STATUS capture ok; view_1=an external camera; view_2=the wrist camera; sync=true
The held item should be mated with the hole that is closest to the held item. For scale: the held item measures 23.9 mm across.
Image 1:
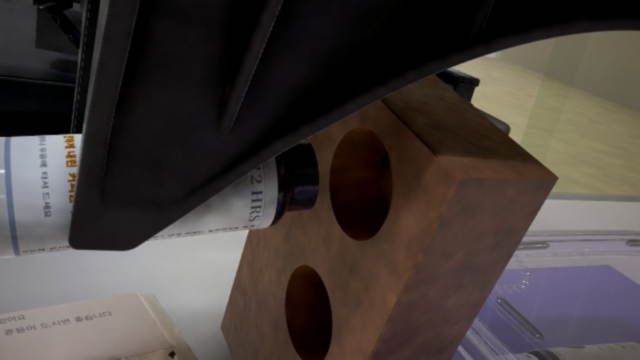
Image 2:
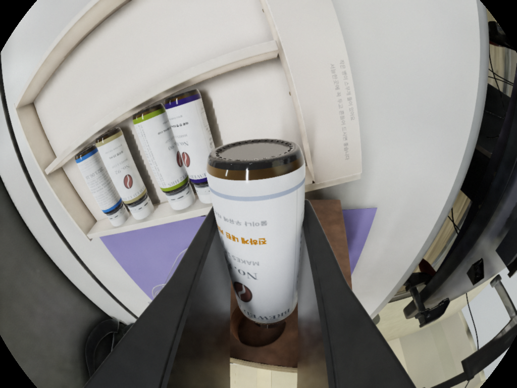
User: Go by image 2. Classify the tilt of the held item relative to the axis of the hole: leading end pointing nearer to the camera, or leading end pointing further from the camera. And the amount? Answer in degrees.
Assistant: Nearer, 5°
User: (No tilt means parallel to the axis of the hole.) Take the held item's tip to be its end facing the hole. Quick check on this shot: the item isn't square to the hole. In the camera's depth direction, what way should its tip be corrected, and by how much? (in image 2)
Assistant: Away from the camera, 5°
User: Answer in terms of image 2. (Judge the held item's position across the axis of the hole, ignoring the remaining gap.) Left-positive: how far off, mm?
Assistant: -6 mm
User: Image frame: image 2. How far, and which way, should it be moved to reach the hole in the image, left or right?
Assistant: 6 mm left
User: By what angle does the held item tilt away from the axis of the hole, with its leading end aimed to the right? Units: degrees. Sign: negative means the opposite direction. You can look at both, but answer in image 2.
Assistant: -6
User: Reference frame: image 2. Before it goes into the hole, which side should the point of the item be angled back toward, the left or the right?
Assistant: It should be angled back toward the right.
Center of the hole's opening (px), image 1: (358, 184)
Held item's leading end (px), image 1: (304, 173)
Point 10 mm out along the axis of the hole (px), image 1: (322, 184)
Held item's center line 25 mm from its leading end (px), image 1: (202, 181)
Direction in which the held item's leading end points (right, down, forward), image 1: [0.91, -0.08, 0.40]
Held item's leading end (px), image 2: (268, 311)
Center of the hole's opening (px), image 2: (257, 320)
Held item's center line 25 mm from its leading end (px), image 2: (265, 276)
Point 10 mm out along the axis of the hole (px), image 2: (254, 313)
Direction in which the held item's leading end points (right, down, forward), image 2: [0.08, 0.89, 0.46]
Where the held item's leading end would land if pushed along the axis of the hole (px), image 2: (271, 319)
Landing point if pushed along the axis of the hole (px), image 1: (344, 174)
